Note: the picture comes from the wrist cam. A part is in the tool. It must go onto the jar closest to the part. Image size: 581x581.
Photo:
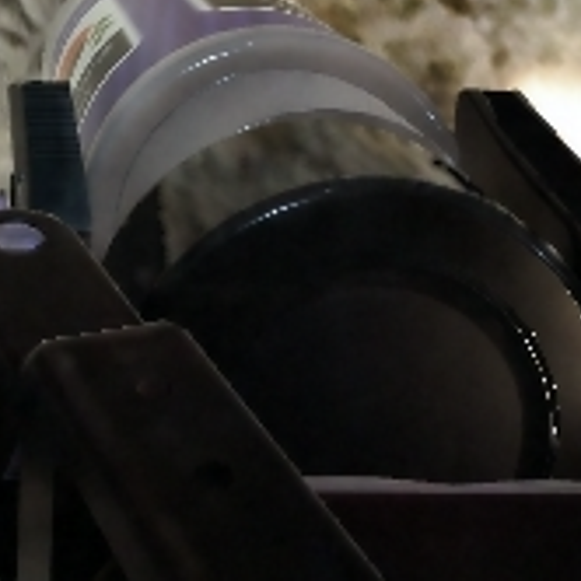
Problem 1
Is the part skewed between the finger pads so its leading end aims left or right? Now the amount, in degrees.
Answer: left, 1°
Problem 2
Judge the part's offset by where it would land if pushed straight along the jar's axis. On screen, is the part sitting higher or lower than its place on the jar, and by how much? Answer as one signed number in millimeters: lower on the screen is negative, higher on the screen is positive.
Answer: -2.5 mm
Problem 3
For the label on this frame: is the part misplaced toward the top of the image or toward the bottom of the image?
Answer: Bottom
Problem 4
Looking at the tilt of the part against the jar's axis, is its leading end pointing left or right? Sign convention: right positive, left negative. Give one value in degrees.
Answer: 0
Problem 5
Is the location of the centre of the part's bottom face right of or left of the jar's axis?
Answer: left
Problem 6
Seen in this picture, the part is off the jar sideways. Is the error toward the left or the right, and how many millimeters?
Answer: Toward the left, 2.8 mm
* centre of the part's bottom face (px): (307, 336)
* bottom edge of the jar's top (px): (313, 462)
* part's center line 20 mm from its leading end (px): (364, 426)
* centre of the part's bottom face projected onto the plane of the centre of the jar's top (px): (292, 311)
